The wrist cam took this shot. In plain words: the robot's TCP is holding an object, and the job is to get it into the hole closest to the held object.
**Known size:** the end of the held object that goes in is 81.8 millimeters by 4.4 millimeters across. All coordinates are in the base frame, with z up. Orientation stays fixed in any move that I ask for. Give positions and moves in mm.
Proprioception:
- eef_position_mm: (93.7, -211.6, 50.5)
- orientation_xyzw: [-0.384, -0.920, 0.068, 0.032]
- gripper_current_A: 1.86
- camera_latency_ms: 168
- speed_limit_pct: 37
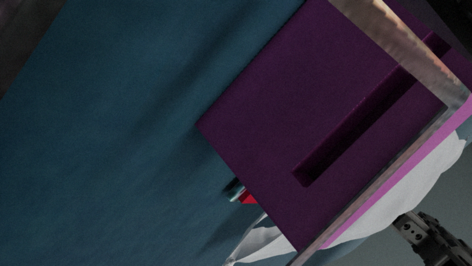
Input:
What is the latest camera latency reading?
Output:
168 ms

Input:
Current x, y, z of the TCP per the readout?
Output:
(93.7, -211.6, 50.5)

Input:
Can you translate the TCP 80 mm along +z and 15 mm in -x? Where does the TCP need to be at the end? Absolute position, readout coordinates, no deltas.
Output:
(78.7, -211.6, 130.5)
